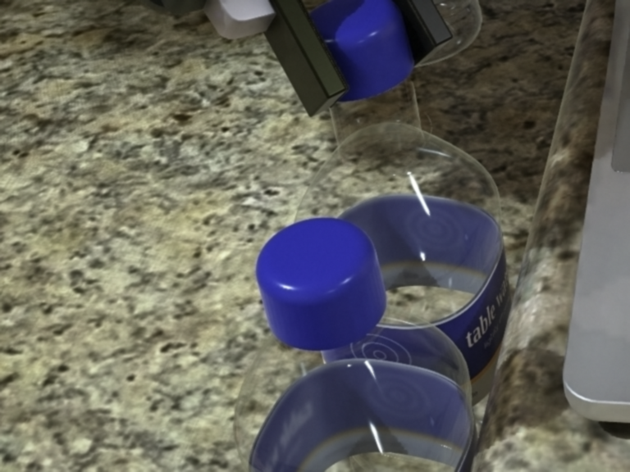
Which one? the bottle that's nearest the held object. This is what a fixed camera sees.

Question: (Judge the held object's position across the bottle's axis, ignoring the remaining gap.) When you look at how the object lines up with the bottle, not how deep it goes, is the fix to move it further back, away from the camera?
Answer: No
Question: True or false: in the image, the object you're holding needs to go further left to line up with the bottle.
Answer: False
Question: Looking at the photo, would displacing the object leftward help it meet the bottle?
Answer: No
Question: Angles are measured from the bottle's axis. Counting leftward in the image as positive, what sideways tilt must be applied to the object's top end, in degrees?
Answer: -3°
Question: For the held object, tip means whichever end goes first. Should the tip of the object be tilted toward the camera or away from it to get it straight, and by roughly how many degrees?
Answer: Away from the camera, 7°
